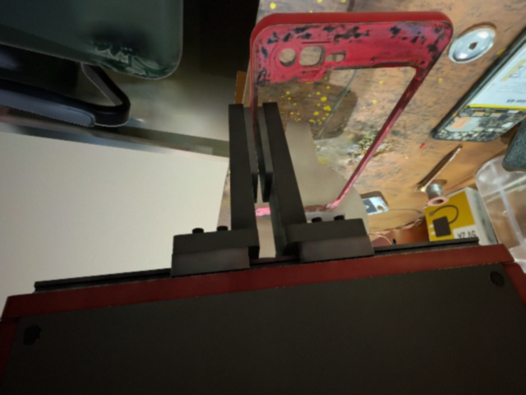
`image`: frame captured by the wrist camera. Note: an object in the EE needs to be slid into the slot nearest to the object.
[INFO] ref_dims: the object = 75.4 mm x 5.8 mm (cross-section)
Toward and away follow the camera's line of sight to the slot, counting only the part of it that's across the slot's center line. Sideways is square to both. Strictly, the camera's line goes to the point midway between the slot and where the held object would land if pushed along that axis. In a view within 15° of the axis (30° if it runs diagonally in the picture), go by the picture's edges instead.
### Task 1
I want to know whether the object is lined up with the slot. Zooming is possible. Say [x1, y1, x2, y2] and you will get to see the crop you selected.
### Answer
[170, 0, 450, 280]
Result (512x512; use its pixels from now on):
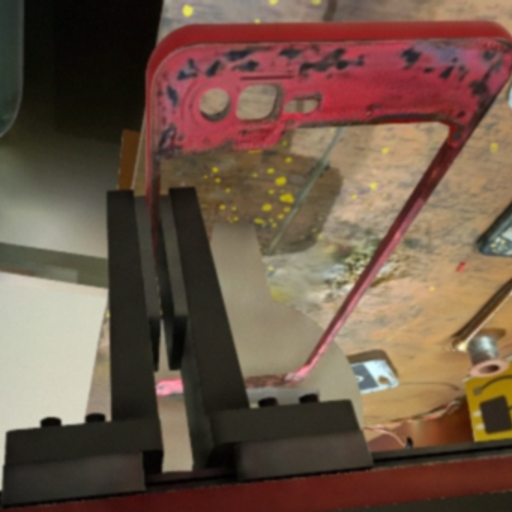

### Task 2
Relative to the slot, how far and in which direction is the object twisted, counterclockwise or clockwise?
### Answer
It's twisted 8° counterclockwise.

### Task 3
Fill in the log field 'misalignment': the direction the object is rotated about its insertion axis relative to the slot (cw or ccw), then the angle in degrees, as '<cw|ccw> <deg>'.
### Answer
ccw 8
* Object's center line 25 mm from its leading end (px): (233, 360)

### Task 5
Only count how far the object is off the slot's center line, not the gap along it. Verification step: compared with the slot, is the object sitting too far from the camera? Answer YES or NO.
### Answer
NO
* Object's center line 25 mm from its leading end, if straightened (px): (233, 362)
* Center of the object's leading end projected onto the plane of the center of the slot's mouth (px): (221, 395)
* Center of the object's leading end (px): (225, 385)

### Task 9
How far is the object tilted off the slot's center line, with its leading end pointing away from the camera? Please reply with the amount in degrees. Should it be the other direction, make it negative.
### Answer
-2

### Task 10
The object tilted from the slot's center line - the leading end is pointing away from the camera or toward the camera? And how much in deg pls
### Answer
2° toward
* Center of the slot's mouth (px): (241, 394)
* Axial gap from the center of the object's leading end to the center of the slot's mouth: 11.6 mm
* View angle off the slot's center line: 24°
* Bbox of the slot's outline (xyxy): [161, 383, 321, 406]

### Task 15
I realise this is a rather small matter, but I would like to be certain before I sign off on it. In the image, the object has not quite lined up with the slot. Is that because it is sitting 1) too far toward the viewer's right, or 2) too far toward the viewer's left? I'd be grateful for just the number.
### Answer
2
